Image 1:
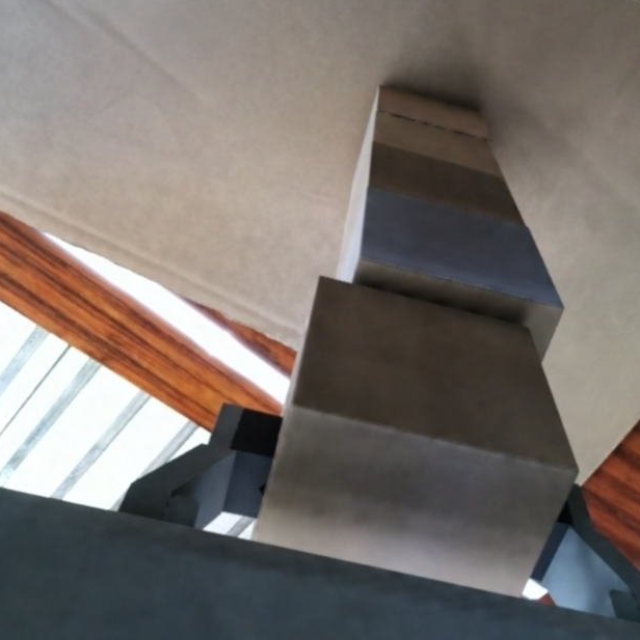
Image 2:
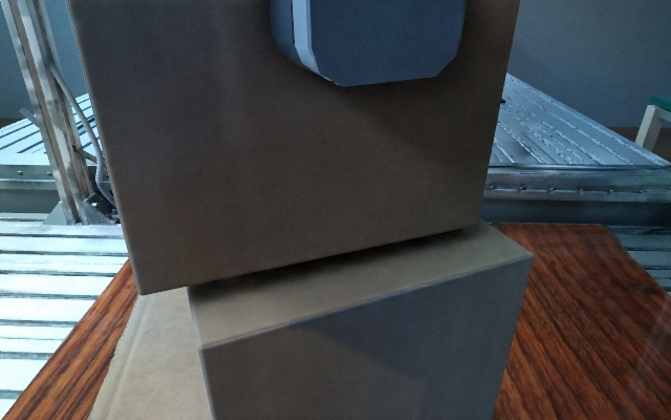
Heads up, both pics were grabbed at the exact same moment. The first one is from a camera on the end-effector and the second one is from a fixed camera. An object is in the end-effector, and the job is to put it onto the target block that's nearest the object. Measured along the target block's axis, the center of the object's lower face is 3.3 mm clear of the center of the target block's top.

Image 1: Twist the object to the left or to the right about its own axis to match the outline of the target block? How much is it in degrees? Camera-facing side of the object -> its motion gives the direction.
left, 1°
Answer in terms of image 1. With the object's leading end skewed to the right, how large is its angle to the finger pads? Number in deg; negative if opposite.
0
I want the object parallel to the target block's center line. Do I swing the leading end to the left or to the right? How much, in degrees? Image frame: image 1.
right, 1°
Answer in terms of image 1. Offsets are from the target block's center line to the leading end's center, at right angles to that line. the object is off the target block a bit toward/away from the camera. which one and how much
away, 3.2 mm
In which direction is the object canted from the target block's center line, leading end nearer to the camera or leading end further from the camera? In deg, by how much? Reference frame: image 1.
further, 1°
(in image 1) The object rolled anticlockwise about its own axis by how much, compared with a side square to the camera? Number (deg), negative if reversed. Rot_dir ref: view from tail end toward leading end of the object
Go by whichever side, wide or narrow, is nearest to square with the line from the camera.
-17
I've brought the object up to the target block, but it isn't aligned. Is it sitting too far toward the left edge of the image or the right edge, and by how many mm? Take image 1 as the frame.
The left edge, 10.6 mm
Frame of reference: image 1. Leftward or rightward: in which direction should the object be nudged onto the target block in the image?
Rightward
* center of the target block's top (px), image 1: (431, 374)
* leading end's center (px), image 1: (394, 392)
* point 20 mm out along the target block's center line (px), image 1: (434, 417)
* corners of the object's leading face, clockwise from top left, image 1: (318, 273), (529, 326), (461, 496), (270, 453)
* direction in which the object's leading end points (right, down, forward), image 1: [0.00, -0.38, 0.93]
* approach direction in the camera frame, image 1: [0.01, -0.39, 0.92]
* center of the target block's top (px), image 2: (325, 213)
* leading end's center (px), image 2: (283, 188)
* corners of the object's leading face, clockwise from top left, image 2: (137, 159), (352, 135), (478, 226), (137, 298)
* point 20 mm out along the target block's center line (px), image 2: (324, 122)
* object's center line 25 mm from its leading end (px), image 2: (279, 72)
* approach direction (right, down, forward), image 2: [0.00, 0.89, 0.47]
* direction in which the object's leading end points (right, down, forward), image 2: [-0.02, 0.89, 0.46]
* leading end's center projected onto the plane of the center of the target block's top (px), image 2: (284, 201)
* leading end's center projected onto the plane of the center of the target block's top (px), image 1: (394, 385)
